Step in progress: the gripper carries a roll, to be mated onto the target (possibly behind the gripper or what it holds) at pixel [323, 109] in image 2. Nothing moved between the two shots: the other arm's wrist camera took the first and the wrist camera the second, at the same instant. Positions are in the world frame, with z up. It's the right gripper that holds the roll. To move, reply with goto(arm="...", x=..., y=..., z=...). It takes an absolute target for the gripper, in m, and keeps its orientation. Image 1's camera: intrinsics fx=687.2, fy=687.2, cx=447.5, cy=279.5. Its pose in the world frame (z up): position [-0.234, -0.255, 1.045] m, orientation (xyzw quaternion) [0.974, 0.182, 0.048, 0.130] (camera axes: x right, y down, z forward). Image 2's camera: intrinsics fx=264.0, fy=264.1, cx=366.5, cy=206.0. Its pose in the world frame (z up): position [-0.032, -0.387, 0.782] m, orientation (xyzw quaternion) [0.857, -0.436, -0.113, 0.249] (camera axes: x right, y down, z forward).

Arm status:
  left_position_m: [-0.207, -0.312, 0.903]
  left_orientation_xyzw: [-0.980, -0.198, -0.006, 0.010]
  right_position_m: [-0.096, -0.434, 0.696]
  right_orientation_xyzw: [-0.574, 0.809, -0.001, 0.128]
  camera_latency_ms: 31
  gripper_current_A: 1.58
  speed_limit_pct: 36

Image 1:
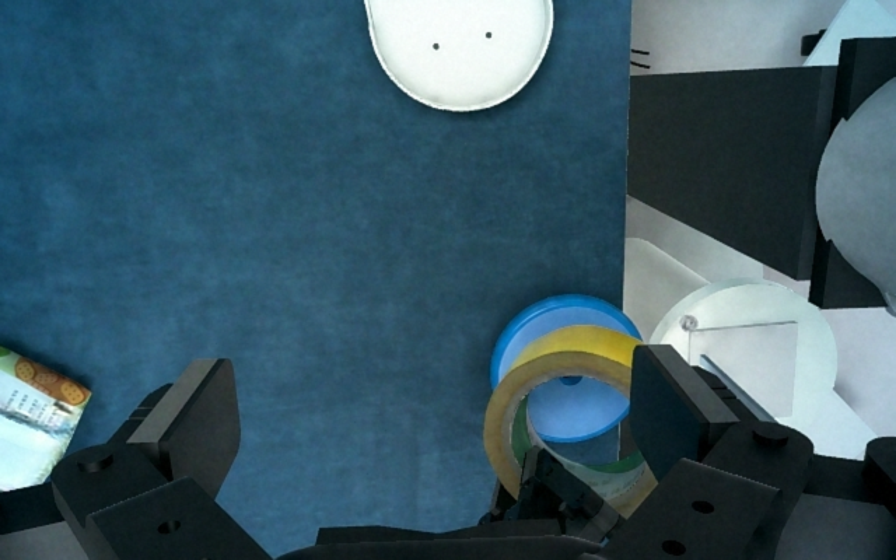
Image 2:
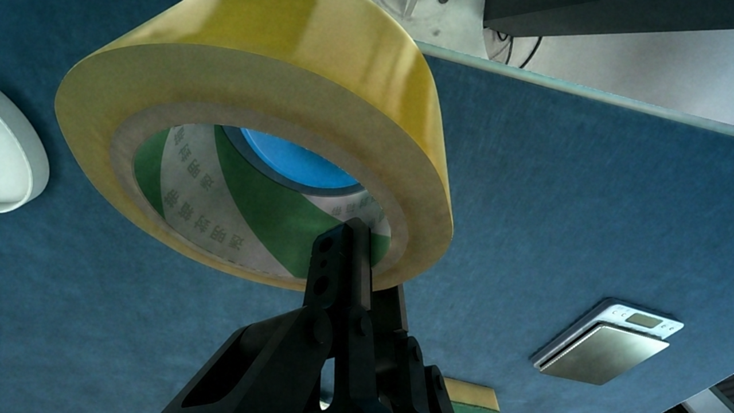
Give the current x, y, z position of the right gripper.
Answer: [-0.096, -0.434, 0.696]
